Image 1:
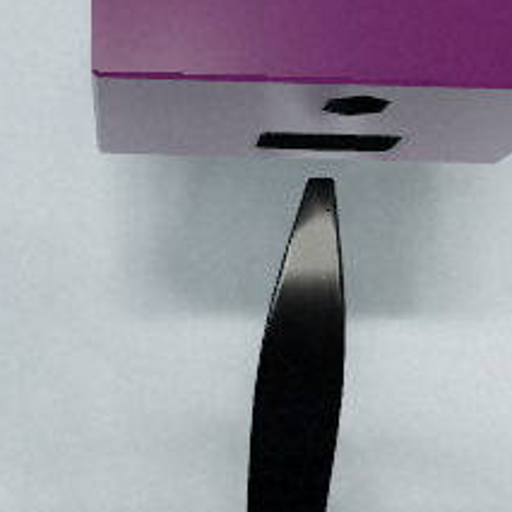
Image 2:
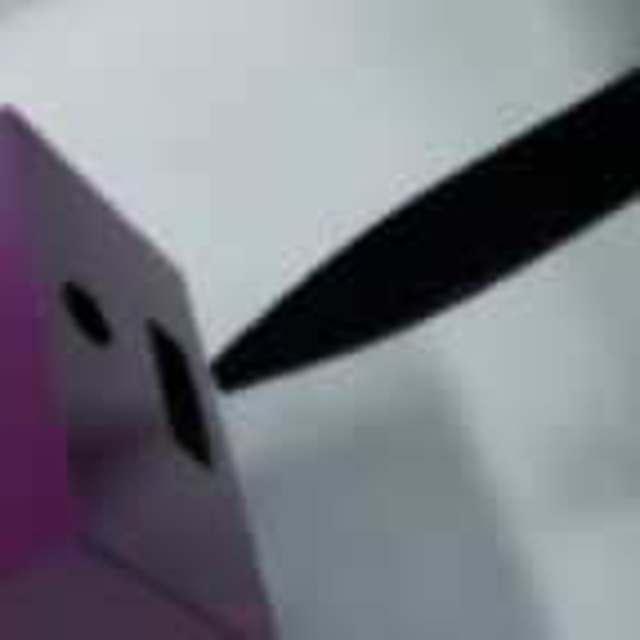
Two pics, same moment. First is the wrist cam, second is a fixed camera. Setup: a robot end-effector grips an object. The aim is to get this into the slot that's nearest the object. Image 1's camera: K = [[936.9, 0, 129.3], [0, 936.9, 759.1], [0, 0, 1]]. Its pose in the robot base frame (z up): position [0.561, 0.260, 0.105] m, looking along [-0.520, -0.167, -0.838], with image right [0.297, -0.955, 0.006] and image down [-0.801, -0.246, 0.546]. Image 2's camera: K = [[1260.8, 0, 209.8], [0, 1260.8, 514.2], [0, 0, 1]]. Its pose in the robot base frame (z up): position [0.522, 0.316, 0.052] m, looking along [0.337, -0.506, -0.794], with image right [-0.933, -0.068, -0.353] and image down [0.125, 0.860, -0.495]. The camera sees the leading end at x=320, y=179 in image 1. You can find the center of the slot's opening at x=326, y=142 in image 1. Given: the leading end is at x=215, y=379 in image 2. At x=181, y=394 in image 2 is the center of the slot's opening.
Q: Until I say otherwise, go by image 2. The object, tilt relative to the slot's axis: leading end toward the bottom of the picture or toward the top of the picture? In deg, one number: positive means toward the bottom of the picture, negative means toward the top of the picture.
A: 0
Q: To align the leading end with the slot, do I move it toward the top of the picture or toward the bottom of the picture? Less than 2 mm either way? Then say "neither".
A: neither
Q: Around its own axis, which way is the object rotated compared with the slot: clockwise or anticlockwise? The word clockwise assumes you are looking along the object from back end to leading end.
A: anticlockwise
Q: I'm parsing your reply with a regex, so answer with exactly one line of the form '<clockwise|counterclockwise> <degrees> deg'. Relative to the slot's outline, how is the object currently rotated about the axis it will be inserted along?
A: counterclockwise 8 deg
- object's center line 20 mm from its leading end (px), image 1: x=306, y=334
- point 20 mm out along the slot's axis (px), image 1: x=313, y=301
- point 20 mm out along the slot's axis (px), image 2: x=334, y=302
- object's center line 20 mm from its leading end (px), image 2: x=371, y=286
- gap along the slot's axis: 4 mm
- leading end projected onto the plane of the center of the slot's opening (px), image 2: x=183, y=398
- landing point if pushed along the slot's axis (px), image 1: x=323, y=143
